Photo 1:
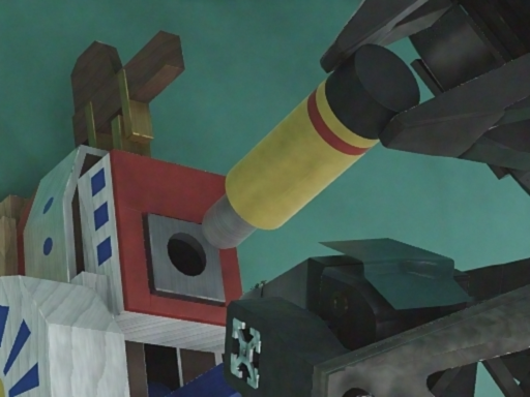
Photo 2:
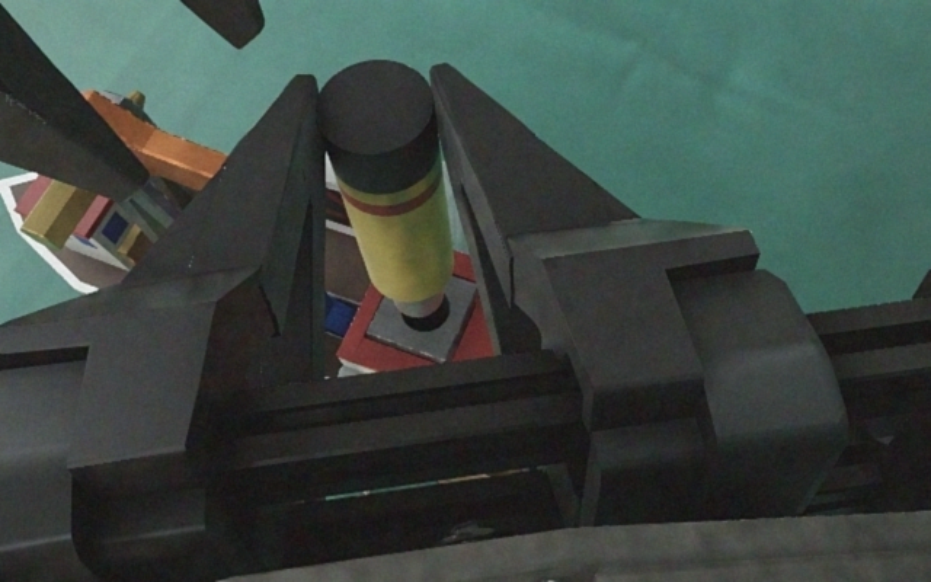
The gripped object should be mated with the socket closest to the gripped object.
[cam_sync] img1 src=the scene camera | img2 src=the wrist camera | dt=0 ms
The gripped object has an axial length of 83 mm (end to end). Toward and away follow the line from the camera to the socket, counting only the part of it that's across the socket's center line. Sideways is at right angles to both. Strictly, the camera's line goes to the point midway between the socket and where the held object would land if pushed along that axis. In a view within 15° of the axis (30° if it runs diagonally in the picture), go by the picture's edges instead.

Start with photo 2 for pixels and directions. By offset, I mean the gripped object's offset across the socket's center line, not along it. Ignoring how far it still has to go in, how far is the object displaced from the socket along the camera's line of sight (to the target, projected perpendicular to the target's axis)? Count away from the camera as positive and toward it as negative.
-3 mm

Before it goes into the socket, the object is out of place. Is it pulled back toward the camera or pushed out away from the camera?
Pulled back

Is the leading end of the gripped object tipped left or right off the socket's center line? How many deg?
left, 5°

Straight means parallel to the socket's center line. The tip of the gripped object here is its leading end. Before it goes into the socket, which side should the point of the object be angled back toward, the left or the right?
It should be angled back toward the right.

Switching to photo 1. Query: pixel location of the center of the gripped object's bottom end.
[217, 232]

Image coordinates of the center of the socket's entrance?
[186, 254]

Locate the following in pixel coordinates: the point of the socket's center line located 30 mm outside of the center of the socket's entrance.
[245, 212]

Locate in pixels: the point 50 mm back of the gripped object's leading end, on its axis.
[314, 144]

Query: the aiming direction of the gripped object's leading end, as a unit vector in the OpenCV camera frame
[-0.56, 0.50, 0.66]

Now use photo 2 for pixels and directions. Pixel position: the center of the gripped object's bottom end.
[419, 298]

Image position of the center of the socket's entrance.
[425, 309]

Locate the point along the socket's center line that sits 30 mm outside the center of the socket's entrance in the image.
[406, 263]

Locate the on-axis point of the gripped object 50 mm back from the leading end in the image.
[396, 202]

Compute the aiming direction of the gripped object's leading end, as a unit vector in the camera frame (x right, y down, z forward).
[0.05, 0.44, 0.90]

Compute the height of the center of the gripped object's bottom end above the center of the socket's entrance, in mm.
14 mm

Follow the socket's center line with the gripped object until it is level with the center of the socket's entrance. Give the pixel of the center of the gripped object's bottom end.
[427, 317]

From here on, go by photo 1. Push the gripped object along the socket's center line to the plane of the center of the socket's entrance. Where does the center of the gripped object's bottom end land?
[192, 250]

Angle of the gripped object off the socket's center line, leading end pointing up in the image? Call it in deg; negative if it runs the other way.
-5

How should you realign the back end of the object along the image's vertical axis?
Tilt it down
